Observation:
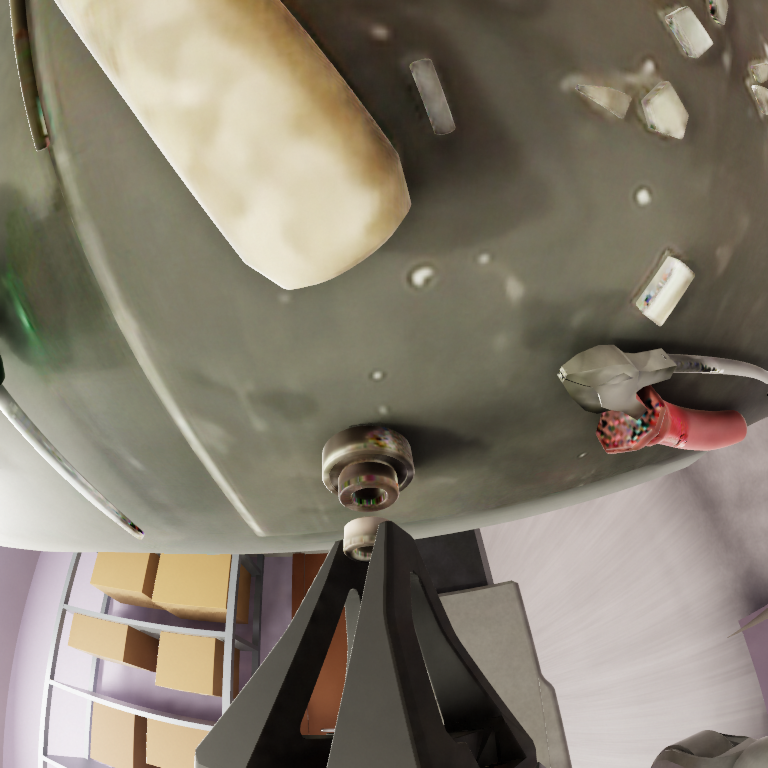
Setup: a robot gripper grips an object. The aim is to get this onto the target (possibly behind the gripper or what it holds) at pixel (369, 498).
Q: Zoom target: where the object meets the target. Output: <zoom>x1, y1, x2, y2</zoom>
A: <zoom>310, 450, 430, 570</zoom>
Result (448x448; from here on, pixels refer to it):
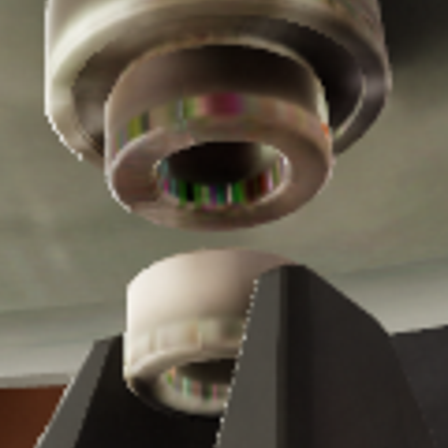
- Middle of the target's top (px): [221, 181]
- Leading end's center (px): [227, 289]
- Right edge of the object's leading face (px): [326, 286]
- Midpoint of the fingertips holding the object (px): [236, 326]
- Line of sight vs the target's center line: 59°
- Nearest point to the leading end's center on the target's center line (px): [229, 273]
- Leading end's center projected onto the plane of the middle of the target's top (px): [219, 198]
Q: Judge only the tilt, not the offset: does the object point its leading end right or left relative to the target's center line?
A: Right
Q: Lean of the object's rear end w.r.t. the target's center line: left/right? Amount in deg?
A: 4° left
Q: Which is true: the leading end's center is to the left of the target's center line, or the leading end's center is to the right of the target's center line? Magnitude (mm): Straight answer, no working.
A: 0 mm
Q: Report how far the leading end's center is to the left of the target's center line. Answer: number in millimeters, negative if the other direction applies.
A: 0
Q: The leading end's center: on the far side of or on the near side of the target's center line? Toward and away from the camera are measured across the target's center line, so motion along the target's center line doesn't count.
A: Far side
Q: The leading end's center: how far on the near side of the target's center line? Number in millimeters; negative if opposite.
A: -3
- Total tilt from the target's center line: 4°
